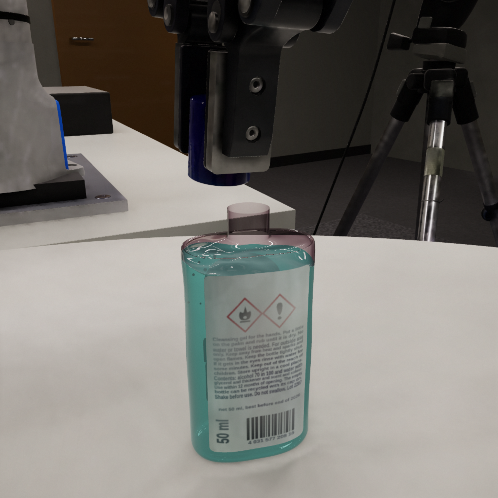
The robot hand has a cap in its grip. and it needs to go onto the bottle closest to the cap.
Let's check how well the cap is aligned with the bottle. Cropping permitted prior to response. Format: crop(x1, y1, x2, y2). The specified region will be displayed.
crop(130, 120, 330, 320)
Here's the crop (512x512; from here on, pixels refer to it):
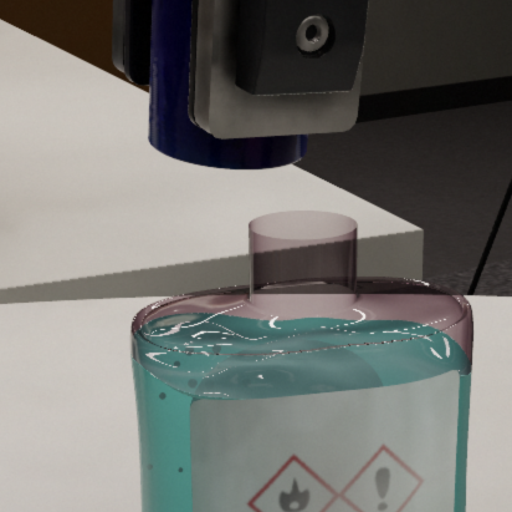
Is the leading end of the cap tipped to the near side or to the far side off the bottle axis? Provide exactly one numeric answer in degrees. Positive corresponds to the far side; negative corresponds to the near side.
+4.9
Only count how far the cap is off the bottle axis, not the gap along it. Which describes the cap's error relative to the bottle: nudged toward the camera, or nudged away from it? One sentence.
It's nudged away from the camera.
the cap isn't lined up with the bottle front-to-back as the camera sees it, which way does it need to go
forward, toward the camera
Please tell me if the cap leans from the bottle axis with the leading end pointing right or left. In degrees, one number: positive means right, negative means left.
-5.8
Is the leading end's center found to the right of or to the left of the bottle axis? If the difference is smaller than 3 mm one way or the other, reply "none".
Left
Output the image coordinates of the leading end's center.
(227, 145)
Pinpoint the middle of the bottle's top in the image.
(304, 297)
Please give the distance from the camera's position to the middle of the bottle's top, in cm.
18.4 cm
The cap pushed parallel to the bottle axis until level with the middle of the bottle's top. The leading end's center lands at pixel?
(231, 283)
